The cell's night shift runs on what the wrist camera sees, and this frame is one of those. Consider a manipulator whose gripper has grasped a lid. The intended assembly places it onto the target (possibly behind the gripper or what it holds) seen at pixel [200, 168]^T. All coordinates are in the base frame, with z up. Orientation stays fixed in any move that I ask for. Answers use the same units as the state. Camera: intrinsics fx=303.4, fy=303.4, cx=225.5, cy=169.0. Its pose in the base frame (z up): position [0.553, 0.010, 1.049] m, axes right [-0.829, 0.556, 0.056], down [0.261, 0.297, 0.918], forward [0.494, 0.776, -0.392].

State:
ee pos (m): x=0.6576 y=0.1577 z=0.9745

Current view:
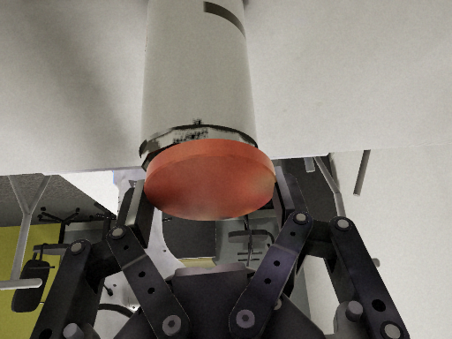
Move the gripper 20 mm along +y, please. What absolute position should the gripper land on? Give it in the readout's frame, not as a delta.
x=0.6576 y=0.1777 z=0.9745
